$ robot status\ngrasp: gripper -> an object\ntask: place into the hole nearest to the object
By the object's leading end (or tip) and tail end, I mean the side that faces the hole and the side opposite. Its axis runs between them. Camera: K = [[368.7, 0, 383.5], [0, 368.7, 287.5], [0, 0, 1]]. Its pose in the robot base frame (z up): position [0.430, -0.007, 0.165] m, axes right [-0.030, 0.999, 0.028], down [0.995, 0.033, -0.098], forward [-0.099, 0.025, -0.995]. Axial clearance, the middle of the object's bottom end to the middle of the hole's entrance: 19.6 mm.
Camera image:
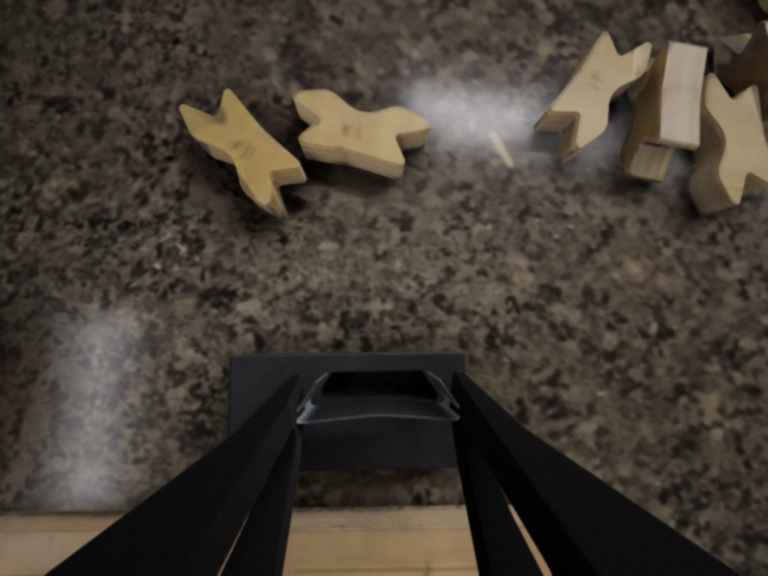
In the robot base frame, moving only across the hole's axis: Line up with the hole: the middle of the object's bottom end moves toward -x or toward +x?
+x

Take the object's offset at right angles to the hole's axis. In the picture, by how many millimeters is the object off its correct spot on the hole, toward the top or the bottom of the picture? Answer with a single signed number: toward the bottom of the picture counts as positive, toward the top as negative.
-2.5 mm

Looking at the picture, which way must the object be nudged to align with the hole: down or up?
Down

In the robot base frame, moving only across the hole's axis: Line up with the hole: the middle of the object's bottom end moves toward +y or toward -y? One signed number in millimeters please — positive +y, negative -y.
0.2

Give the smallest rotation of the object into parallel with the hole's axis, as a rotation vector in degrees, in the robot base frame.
[0, 1, 0]

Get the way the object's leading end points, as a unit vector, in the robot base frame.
[0.03, 0.00, -1.00]

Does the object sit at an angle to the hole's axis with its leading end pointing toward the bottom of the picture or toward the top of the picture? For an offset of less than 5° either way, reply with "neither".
neither
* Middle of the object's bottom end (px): (377, 389)
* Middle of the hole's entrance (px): (377, 386)
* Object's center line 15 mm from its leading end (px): (378, 396)
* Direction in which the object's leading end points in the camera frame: [-0.03, 0.12, 0.99]
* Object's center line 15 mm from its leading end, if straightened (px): (378, 397)
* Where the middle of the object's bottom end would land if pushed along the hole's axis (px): (377, 380)
